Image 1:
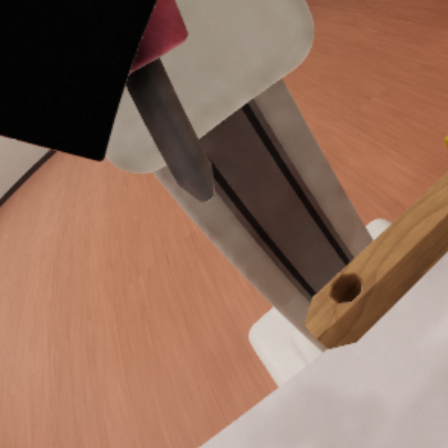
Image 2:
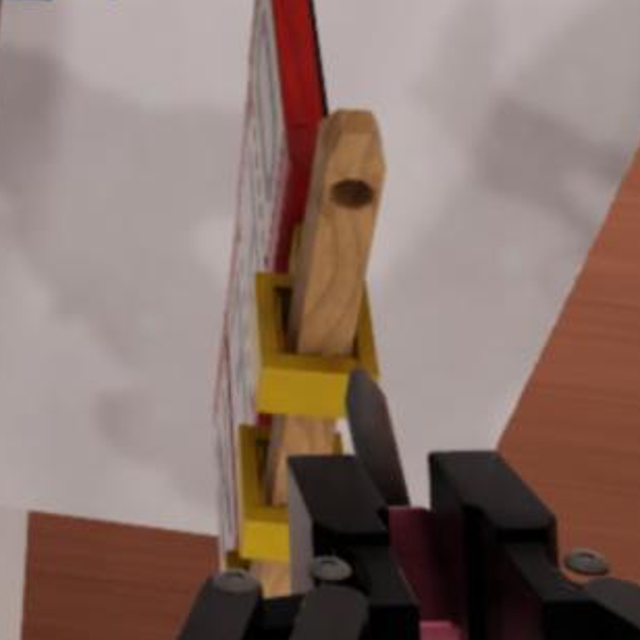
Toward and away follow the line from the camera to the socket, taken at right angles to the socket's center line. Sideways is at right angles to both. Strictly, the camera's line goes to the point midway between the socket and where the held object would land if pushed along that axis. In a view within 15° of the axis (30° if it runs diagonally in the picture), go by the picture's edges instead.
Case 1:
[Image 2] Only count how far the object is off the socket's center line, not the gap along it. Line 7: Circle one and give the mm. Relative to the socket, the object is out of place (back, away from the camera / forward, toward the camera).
Forward, toward the camera, 9.1 mm
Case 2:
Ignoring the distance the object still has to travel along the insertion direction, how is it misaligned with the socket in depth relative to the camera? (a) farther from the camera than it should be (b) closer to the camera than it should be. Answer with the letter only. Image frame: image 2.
b
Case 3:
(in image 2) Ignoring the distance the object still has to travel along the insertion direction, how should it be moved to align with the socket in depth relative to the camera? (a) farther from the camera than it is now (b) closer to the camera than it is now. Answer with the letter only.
a
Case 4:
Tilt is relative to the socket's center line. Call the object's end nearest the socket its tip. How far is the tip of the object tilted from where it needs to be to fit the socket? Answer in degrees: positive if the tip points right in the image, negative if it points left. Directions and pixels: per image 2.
-5°
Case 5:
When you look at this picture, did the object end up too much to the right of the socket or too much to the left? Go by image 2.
left
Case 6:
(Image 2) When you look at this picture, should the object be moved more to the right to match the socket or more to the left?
right
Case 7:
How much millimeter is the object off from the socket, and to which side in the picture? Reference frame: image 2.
2.5 mm to the left
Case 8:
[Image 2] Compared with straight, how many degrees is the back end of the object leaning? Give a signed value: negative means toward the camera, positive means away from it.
+9°
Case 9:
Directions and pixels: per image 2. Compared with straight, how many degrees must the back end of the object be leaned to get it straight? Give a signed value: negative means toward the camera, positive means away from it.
-9°
